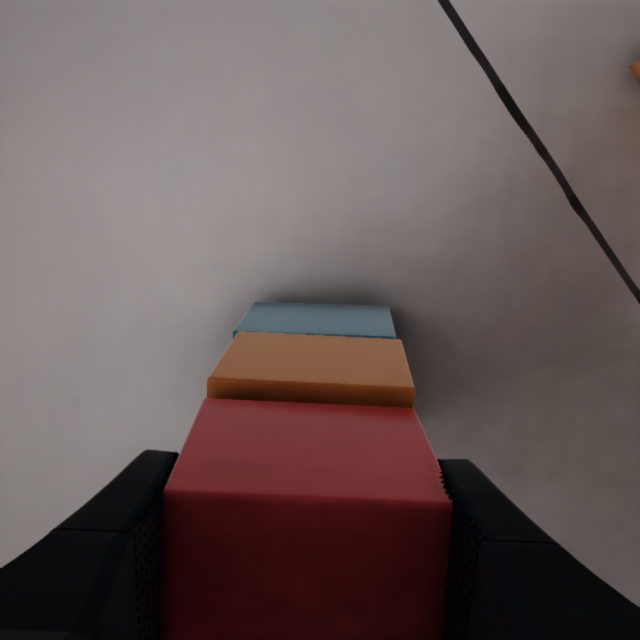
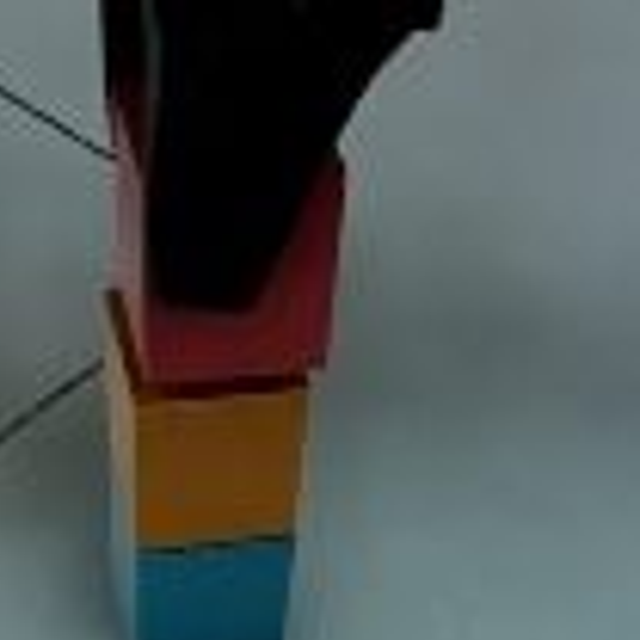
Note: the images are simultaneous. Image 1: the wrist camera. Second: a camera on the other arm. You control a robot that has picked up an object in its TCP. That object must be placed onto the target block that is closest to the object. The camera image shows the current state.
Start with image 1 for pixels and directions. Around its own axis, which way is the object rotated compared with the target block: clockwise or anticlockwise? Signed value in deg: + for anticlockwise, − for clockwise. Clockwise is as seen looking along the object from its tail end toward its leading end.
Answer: -1
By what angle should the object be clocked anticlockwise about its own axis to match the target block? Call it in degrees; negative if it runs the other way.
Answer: 1
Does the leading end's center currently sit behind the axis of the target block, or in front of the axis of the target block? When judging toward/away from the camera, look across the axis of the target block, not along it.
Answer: behind
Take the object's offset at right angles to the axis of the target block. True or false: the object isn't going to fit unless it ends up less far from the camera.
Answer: True
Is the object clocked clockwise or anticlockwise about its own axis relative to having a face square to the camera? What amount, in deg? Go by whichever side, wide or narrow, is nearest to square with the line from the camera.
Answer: clockwise, 3°
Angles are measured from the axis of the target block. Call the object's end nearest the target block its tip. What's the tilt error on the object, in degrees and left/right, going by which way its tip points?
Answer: 4° left
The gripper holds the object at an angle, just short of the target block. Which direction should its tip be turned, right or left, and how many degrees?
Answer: Right, 4 degrees
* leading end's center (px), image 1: [304, 501]
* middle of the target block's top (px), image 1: [305, 480]
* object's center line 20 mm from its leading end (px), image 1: [303, 555]
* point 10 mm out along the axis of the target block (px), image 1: [302, 503]
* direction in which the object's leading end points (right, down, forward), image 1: [-0.02, -0.21, 0.98]
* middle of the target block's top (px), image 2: [205, 337]
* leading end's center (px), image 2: [220, 324]
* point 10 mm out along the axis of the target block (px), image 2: [207, 294]
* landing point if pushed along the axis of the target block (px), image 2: [219, 336]
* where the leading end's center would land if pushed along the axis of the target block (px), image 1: [305, 494]
